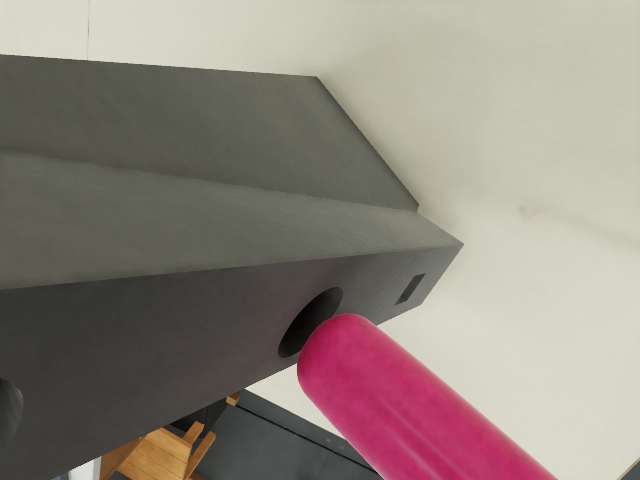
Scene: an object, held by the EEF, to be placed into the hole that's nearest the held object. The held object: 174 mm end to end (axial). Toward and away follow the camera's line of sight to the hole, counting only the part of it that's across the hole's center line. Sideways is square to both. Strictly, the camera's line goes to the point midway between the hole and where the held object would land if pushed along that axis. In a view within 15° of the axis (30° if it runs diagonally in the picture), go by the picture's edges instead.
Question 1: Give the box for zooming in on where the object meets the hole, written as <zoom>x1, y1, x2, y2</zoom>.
<zoom>180, 170, 490, 480</zoom>
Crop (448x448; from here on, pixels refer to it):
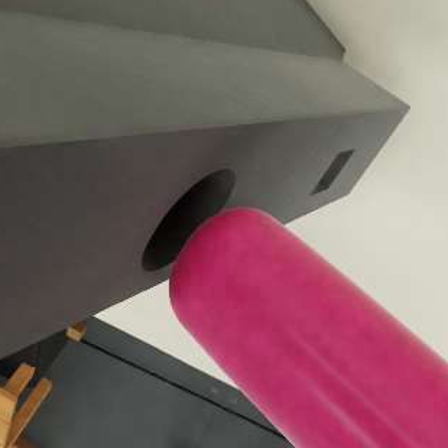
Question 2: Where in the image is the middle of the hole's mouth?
[190, 220]
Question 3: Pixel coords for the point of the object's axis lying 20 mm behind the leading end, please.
[291, 329]
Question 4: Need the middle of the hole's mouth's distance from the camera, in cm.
10.0 cm
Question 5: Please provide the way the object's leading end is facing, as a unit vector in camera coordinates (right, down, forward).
[-0.71, -0.56, 0.42]
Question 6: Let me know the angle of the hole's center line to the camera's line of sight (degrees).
71 degrees
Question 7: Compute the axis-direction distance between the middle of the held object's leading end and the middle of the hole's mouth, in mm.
4.2 mm
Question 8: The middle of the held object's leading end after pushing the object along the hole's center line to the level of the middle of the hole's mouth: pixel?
[176, 220]
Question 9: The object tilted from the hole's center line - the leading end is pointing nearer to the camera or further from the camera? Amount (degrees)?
nearer, 1 degree
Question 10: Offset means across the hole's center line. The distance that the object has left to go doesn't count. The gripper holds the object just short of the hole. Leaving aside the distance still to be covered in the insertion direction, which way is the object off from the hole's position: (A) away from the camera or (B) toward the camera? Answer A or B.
B
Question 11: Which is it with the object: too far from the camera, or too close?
Too close to the camera, 5.3 mm.
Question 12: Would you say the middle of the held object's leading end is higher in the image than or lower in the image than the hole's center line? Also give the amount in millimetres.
lower, 1.7 mm
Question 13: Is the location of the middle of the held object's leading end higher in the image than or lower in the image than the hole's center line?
lower
